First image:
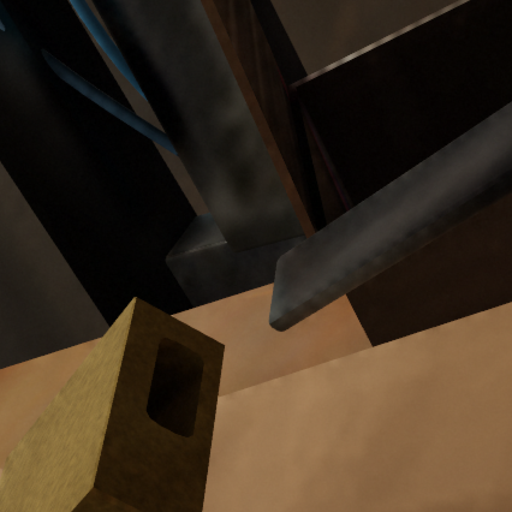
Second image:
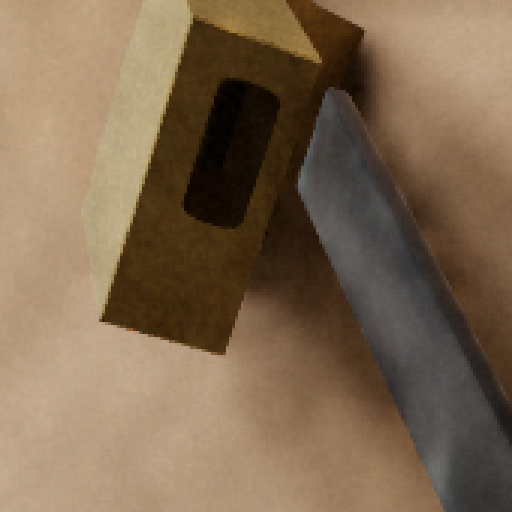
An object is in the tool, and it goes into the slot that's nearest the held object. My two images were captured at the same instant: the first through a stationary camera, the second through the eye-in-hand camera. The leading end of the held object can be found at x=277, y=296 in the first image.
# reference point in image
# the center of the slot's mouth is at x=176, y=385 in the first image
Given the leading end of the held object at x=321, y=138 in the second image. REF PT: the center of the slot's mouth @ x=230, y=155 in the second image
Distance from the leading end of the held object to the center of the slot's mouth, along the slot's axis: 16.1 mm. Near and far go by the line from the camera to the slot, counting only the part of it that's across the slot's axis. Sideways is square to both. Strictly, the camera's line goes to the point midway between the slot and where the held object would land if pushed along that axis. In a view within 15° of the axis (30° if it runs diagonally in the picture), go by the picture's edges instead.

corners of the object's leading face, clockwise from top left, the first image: x=274, y=256, x=290, y=267, x=280, y=336, x=264, y=326
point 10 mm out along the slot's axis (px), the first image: x=213, y=343
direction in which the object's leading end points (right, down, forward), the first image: [-0.61, 0.42, 0.67]
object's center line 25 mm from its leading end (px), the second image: x=378, y=255
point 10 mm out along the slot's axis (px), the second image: x=240, y=180
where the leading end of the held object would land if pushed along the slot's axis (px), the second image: x=300, y=100
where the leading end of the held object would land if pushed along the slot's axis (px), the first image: x=216, y=363

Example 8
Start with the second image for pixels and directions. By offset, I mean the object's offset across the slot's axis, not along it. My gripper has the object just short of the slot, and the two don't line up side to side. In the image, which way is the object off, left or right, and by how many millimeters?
Right, 10.4 mm

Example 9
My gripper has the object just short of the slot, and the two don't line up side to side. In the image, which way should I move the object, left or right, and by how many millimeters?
Left, 10.4 mm

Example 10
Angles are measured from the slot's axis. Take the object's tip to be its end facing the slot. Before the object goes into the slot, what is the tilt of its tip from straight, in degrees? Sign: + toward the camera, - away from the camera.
+13°

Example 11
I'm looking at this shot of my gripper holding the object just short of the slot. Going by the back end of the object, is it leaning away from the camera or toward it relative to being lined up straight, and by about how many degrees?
Away from the camera, 13°

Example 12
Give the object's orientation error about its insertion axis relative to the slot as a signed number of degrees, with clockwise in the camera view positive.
-4°

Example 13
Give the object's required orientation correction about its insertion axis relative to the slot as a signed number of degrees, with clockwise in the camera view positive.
4°

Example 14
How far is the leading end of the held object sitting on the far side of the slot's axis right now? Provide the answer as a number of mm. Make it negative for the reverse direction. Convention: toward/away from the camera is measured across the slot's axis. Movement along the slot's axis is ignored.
-2.5

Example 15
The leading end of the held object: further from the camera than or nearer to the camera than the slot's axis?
nearer
